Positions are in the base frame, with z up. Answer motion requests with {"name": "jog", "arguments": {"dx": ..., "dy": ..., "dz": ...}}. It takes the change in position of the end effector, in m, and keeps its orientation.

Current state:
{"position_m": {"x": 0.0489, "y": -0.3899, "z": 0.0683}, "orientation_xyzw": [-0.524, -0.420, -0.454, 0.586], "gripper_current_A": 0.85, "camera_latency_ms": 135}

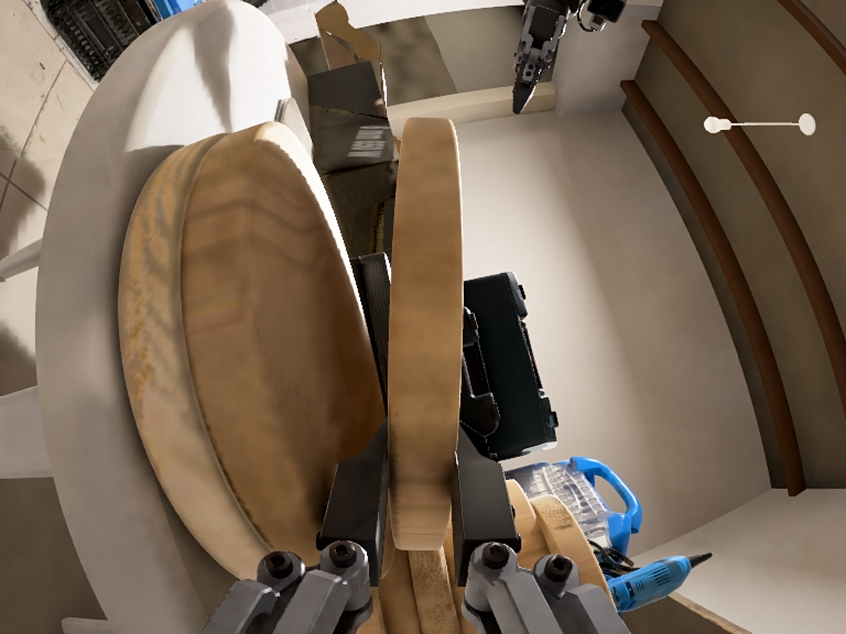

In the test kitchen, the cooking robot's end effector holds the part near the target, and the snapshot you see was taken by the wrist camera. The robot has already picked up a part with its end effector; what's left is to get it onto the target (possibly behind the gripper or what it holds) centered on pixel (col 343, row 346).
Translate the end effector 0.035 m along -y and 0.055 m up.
{"name": "jog", "arguments": {"dx": 0.0000, "dy": -0.0350, "dz": 0.0550}}
